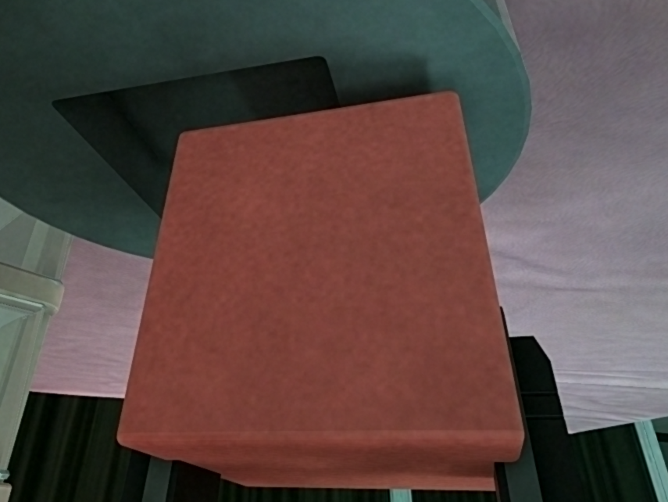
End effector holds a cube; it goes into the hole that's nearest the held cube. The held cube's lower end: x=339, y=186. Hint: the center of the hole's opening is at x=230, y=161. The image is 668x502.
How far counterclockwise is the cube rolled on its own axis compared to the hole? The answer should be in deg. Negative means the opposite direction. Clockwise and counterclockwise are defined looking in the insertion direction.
1.4
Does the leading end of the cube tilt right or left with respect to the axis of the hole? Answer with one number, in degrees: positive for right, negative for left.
1.0
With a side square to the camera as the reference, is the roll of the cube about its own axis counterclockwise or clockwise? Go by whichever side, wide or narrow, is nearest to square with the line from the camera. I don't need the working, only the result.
Counterclockwise
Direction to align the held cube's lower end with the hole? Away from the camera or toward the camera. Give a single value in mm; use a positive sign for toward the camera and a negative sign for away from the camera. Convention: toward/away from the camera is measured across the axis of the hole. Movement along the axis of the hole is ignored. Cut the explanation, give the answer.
-4.0
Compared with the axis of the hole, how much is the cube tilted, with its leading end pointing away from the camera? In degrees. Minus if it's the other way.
1.5
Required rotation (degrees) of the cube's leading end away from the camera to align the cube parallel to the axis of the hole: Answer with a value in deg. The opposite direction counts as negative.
-1.5
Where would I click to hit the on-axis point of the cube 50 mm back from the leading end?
x=342, y=369
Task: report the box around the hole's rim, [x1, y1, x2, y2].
[46, 54, 371, 228]
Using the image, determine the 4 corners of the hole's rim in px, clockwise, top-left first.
x=46, y=101, x=324, y=54, x=371, y=208, x=171, y=228
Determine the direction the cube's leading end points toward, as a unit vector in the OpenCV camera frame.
[0.04, -0.79, 0.61]
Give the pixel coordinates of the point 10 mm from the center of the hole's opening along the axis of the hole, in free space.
x=227, y=190
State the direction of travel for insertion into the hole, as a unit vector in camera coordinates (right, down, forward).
[0.02, -0.81, 0.59]
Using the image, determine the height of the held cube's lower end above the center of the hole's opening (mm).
9.7 mm
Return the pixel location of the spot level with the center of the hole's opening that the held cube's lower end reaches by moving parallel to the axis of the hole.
x=338, y=158
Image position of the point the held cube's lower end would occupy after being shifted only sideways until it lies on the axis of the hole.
x=227, y=189
